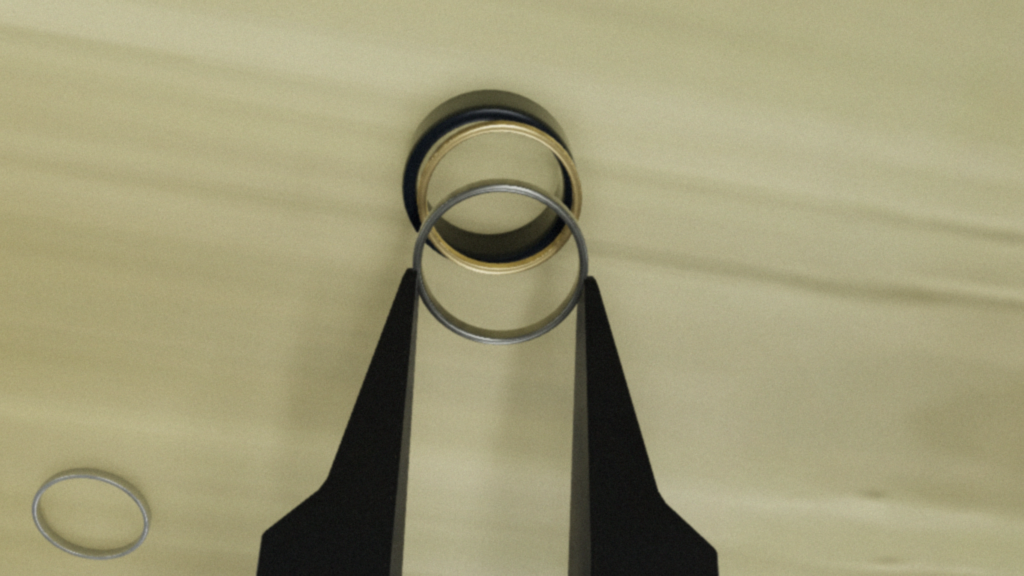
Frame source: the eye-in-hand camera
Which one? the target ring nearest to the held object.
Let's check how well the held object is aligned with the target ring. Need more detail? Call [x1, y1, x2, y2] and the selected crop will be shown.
[320, 30, 660, 370]
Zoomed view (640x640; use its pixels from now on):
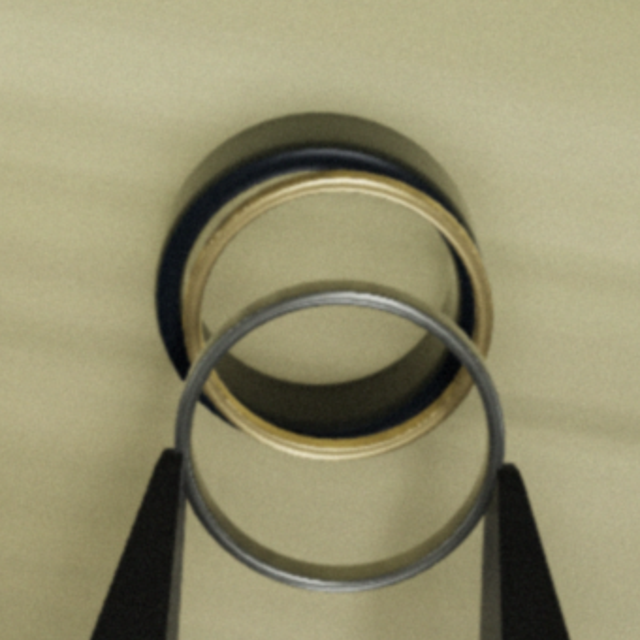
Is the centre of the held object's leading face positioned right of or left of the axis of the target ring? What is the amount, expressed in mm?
0 mm
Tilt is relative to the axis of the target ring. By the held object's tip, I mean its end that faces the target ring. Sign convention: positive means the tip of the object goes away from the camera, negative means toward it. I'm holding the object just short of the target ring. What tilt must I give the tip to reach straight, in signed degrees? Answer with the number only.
-5
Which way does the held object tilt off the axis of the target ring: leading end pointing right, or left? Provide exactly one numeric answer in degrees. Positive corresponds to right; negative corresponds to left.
1
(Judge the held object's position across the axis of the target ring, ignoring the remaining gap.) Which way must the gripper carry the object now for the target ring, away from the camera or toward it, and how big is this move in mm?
Toward the camera, 3 mm.
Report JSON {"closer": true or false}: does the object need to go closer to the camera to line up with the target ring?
{"closer": true}
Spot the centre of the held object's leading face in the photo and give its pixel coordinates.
[339, 433]
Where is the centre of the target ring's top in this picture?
[338, 325]
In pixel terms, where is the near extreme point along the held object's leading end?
[331, 277]
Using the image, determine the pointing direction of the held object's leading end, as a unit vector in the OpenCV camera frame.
[-0.01, -0.42, 0.91]
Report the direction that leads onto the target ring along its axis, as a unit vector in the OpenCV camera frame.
[-0.03, -0.49, 0.87]
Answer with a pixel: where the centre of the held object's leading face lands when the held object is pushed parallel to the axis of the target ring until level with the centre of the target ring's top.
[336, 362]
